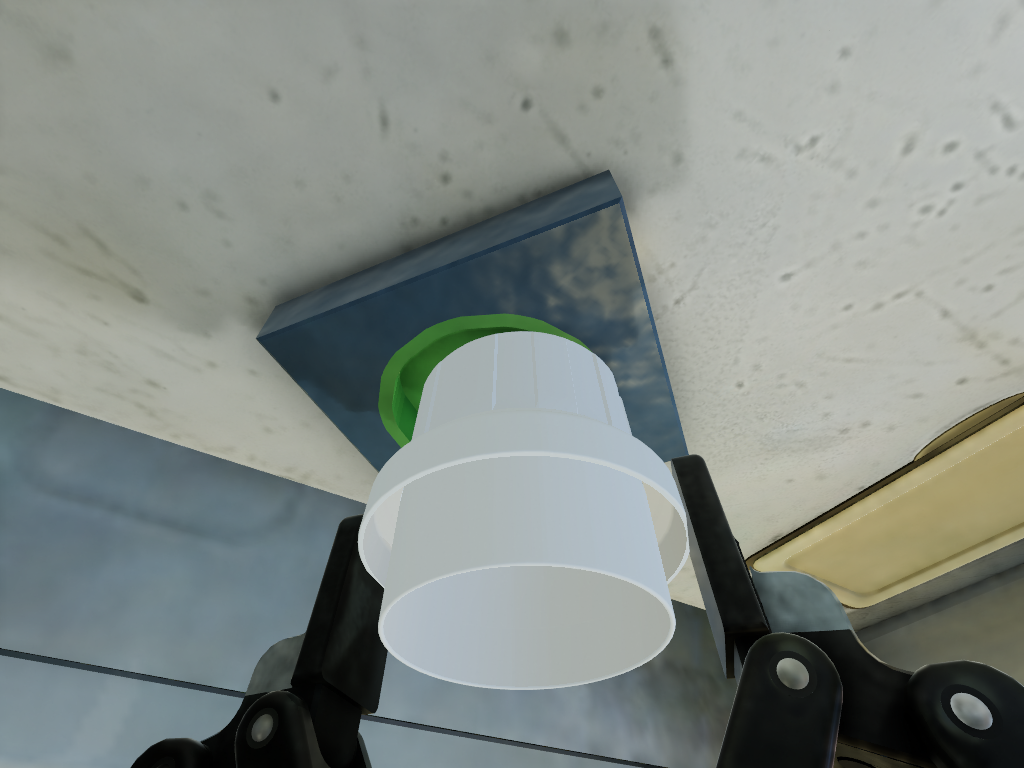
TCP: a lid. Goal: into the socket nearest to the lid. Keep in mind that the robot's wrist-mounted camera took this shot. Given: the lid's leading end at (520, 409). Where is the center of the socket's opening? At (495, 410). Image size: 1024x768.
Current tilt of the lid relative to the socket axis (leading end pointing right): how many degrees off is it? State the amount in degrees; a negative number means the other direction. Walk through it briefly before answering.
Leading end at (520, 409)
50 mm back along its center line: (524, 568)
If it were straight, that would be at (528, 568)
The difference has a component of 3.4 px left
At about 4.56 px/mm, that's 3.4 / 4.56 = 0.7 mm
Its tail end leans asin(0.7 / 50) = 1° that way, so its leading end points right
Final answer: +1
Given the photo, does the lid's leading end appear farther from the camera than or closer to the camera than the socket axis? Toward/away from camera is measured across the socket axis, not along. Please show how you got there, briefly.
Leading end at (520, 409), socket at (495, 410)
Gap along the axis ≈ 3.1 mm
Pushed straight in, it lands at (520, 402)
Its miss has a component of 7.9 px closer to the camera
Scale that way ≈ 2.41 px/mm
Offset = 7.9 / 2.41 = 3.3 mm
Final answer: closer
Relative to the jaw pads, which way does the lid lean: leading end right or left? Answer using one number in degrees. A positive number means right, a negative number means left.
0
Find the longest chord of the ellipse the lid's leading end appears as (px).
198 px
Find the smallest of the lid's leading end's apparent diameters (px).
142 px
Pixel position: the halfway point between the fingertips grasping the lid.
(521, 481)
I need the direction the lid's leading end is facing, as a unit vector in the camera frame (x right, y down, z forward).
[-0.01, -0.66, 0.75]
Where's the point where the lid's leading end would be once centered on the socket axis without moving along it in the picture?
(495, 417)
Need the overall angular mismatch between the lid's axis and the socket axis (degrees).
1 deg
